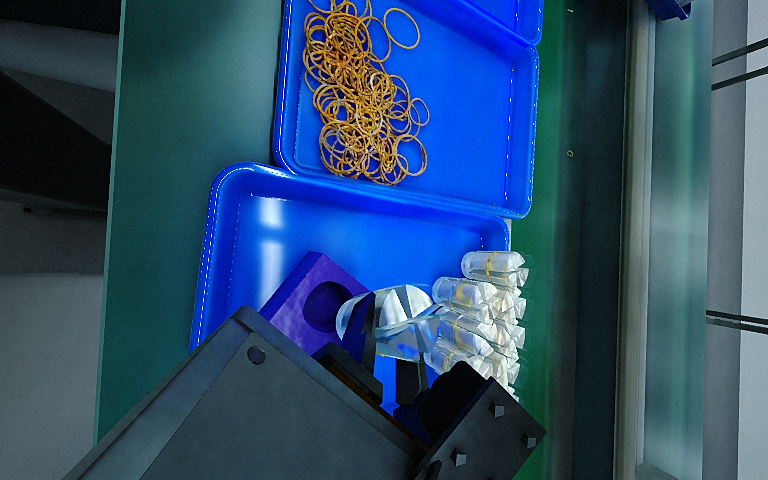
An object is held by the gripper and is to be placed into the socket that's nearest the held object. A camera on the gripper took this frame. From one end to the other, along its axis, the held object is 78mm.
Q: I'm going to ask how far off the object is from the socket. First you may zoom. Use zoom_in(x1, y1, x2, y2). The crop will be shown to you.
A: zoom_in(240, 250, 420, 430)
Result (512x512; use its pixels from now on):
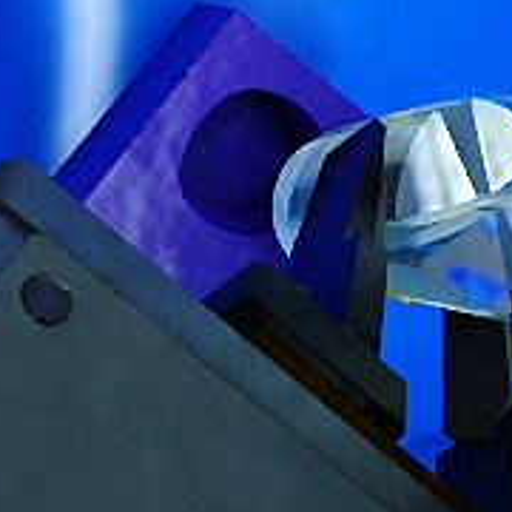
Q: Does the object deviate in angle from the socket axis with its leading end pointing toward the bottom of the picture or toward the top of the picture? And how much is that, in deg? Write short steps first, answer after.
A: Leading end at [332, 204]
50 mm back along its center line: [437, 203]
If it were straight, that would be at [419, 269]
The difference has a component of 59.2 px toward the top of the picture
At about 4.59 px/mm, that's 59.2 / 4.59 = 12.9 mm
Its rear end leans asin(12.9 / 50) = 15° that way, so its leading end points toward the bottom of the picture
So: down, 15°
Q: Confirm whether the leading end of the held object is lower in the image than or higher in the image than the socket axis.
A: lower
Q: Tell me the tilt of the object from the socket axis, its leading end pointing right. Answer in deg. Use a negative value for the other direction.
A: -6
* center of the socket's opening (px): [254, 162]
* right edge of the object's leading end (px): [389, 195]
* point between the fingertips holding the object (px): [420, 207]
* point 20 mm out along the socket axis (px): [276, 179]
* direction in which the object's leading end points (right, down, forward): [-0.54, 0.25, 0.80]
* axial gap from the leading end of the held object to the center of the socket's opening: 18.7 mm
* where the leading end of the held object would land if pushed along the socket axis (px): [309, 187]
